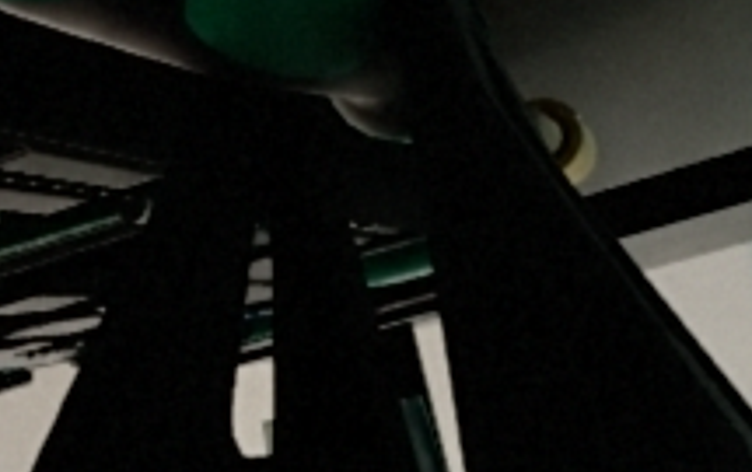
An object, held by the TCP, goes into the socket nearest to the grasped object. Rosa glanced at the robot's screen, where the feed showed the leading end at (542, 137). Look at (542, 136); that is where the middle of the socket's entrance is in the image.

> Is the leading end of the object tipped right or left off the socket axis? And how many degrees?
Right, 2 deg
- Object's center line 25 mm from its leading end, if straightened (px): (525, 122)
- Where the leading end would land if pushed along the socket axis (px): (547, 140)
